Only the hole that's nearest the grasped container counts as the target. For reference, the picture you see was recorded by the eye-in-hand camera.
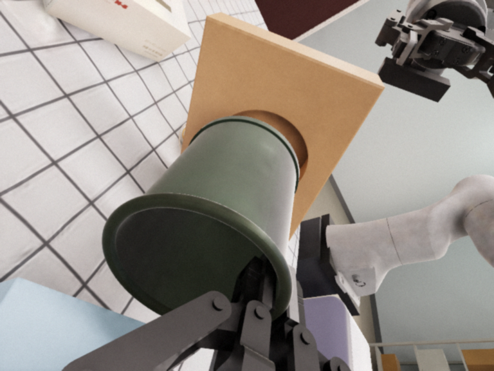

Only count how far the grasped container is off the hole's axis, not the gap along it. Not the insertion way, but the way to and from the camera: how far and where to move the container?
10.6 mm farther from the camera

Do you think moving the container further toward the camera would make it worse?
Yes

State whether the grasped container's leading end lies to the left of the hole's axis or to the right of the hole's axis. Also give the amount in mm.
left, 7.9 mm

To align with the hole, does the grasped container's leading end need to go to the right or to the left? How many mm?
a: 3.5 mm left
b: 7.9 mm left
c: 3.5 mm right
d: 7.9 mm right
d

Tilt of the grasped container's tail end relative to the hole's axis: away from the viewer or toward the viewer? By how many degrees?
toward, 1°

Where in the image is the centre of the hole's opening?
(258, 157)

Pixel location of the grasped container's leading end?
(241, 170)

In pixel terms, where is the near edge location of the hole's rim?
(277, 114)

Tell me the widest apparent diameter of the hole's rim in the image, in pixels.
98 px

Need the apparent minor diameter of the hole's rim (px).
84 px

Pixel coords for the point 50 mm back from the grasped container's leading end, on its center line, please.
(222, 213)

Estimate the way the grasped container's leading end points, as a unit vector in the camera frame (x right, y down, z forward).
[0.22, -0.55, 0.81]

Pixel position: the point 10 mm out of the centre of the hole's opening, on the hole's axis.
(256, 162)

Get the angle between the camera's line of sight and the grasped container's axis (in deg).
34°

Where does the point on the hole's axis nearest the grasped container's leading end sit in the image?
(247, 185)

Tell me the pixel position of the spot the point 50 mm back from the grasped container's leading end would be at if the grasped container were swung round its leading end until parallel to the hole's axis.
(221, 215)

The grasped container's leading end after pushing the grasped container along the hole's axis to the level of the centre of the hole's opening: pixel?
(254, 143)

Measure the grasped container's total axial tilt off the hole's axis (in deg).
1°
